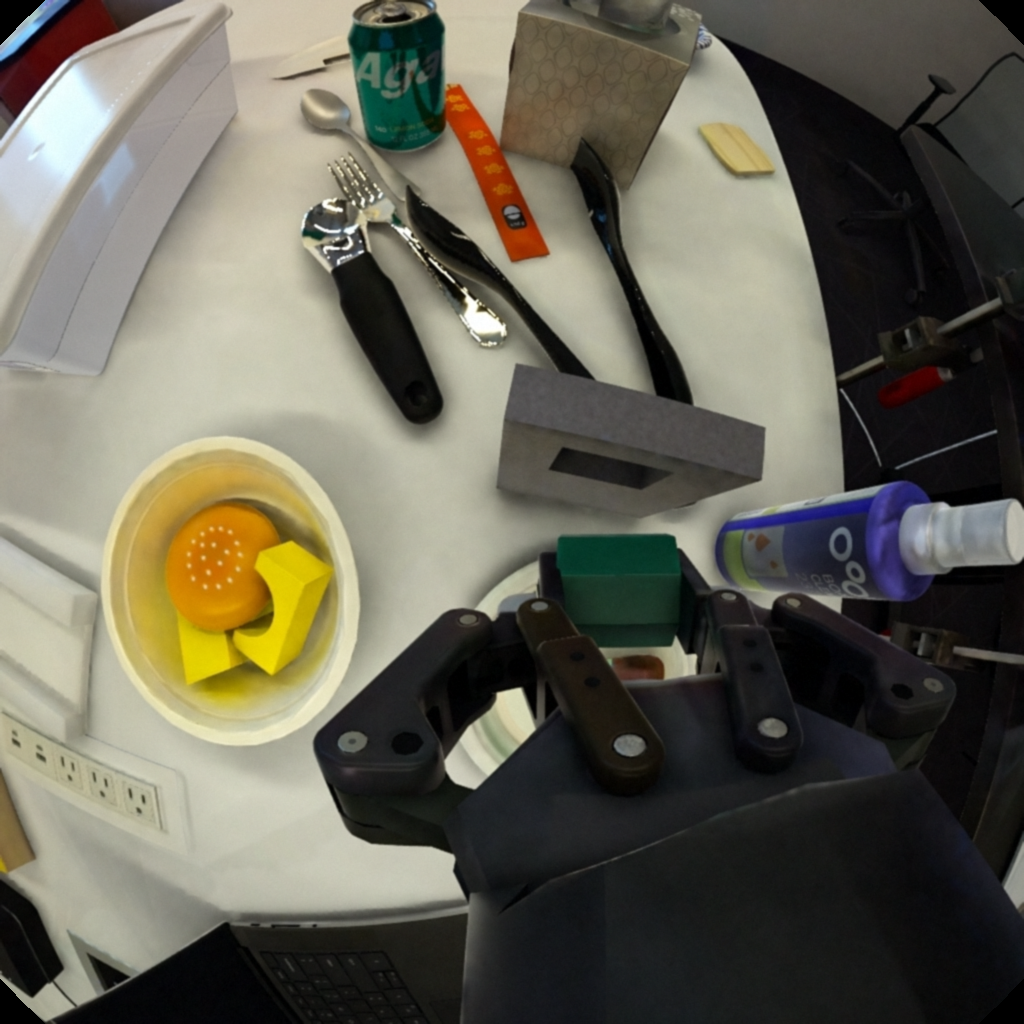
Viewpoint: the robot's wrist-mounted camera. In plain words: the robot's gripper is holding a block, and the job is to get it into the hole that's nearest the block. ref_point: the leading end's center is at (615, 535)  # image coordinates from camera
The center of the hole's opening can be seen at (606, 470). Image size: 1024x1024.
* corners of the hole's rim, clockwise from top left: (562, 446), (675, 472), (641, 489), (547, 469)
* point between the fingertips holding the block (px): (608, 573)
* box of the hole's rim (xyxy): [547, 446, 675, 489]
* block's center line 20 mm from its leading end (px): (615, 591)
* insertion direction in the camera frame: [0.19, -0.97, 0.12]
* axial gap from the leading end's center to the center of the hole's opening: 24.6 mm
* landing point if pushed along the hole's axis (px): (626, 467)

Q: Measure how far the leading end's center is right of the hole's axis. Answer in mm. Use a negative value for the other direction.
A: 7.2

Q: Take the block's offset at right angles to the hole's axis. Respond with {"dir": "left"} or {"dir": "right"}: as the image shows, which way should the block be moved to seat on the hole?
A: {"dir": "left"}

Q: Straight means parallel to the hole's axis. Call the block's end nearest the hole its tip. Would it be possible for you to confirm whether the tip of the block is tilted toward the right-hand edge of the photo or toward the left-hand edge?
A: It is tilted toward the left-hand edge.

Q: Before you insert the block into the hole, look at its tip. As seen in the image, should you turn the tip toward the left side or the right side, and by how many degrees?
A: The right side, 10 degrees

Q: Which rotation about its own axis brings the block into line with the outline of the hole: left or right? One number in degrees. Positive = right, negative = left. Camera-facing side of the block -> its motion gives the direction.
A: 11

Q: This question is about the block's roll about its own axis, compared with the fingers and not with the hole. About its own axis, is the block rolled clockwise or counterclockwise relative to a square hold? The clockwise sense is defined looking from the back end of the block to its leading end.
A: counterclockwise

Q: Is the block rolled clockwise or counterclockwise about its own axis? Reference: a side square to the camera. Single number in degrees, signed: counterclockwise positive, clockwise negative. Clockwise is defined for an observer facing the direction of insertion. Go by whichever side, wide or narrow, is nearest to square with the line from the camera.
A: -4

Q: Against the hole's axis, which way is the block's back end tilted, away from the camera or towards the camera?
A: away

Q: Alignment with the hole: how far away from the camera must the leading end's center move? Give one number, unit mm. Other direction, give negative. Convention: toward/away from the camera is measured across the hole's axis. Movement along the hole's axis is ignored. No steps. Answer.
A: 10.2
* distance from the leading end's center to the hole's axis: 12.5 mm
